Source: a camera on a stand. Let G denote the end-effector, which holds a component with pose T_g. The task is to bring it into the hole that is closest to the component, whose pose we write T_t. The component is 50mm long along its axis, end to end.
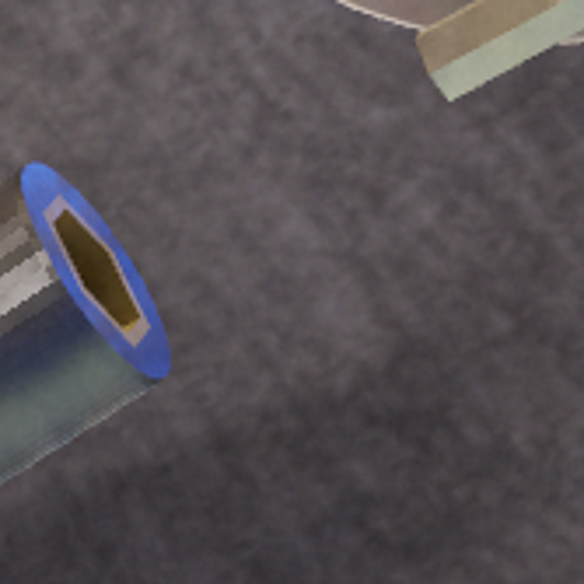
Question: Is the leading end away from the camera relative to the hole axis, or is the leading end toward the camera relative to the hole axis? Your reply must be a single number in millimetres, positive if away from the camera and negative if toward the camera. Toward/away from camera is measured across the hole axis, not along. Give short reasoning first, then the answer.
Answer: Leading end at (433, 67), hole at (96, 270)
Gap along the axis ≈ 26.3 mm
Pushed straight in, it lands at (113, 272)
Its miss has a component of 12.7 px away from the camera
Scale that way ≈ 4.06 px/mm
Offset = 12.7 / 4.06 = 3.1 mm
Answer: 3.1
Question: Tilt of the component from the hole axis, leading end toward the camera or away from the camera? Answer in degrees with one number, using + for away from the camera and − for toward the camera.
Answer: 0
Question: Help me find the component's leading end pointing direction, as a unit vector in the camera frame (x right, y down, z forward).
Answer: [-0.86, 0.45, 0.26]
